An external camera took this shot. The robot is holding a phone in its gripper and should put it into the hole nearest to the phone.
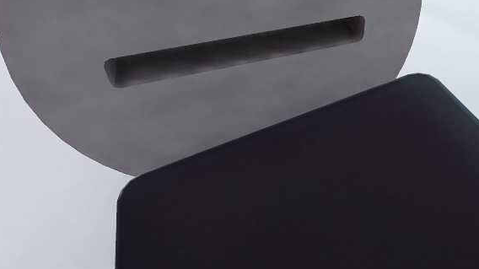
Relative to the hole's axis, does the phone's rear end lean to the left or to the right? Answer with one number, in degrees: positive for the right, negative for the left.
+0.2
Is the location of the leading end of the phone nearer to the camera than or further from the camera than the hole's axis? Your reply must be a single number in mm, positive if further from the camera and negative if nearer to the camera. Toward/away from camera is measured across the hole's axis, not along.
+1.8
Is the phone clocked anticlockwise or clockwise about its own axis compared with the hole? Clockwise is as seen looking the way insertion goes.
anticlockwise
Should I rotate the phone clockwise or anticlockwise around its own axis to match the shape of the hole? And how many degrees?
9.3° clockwise
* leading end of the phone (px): (285, 130)
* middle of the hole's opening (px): (247, 49)
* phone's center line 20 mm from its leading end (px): (316, 200)
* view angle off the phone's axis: 46.0°
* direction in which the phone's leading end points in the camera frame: [-0.35, -0.59, 0.73]
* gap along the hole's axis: 33.1 mm
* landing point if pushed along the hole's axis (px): (252, 53)
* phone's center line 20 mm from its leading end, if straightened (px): (316, 200)
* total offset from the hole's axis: 2.0 mm
